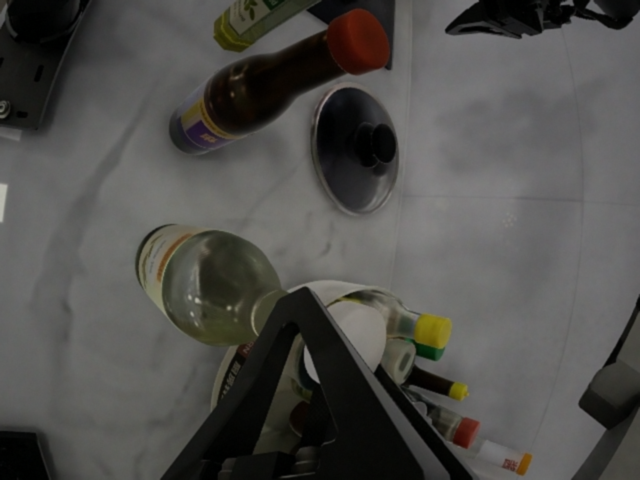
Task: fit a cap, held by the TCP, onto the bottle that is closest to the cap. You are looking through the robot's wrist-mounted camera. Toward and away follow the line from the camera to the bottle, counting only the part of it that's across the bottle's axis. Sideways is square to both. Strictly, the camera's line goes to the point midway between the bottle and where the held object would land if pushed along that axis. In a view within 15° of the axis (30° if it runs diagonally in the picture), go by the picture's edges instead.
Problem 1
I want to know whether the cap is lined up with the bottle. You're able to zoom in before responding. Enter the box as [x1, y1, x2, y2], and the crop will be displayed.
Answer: [180, 210, 400, 430]
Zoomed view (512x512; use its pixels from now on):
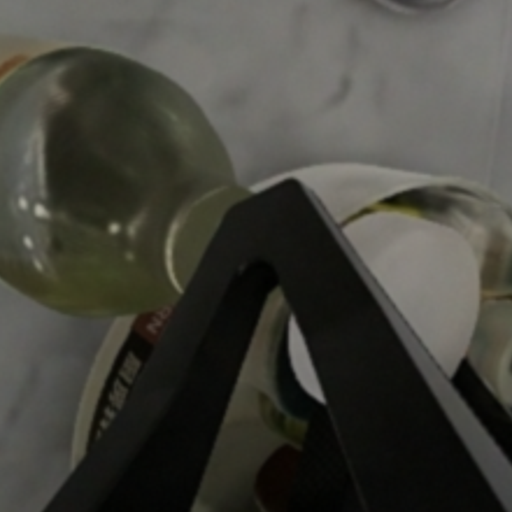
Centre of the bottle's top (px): (249, 257)
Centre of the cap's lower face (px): (362, 307)
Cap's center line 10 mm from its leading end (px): (411, 328)
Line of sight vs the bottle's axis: 42 deg
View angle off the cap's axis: 51 deg
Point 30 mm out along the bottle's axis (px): (359, 304)
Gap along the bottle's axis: 37 mm
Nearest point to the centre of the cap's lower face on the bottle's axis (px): (391, 317)
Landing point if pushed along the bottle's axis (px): (220, 245)
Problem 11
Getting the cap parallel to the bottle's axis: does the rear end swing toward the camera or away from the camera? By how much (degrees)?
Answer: 0 deg
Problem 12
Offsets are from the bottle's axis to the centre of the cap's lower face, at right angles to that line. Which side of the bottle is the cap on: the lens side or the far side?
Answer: the lens side
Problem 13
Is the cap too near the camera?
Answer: Yes
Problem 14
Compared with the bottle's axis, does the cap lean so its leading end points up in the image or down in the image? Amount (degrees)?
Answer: 0 deg
